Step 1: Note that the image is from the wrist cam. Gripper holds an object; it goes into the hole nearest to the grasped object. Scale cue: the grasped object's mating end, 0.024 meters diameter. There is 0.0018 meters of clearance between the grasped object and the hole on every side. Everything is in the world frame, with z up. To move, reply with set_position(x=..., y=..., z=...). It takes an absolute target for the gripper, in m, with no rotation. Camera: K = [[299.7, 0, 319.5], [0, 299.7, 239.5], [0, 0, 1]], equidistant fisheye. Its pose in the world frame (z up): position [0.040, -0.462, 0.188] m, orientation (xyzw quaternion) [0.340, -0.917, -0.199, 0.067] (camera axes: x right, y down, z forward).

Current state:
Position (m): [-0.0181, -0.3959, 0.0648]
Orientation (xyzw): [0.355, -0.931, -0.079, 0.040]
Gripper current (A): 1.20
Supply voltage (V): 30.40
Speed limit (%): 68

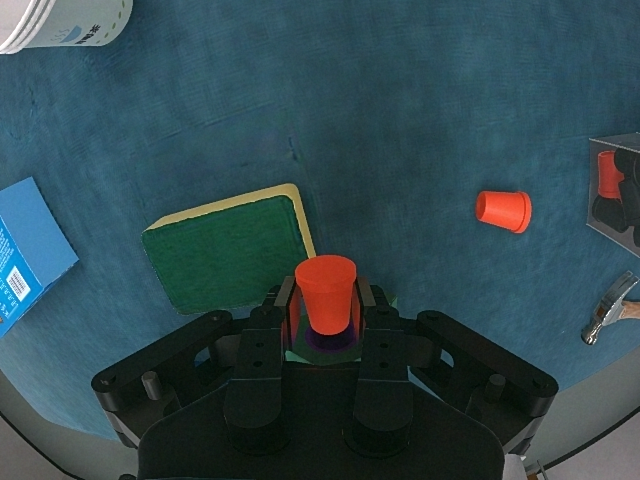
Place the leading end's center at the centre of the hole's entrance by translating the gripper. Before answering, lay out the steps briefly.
Now at [-0.0181, -0.3959, 0.0648]
Move by [-0.0129, 0.0123, -0.0112]
x: -0.0181 - 0.0129 = -0.0310
y: -0.3959 + 0.0123 = -0.3836
z: 0.0648 - 0.0112 = 0.0536
Answer: set_position(x=-0.0310, y=-0.3836, z=0.0536)
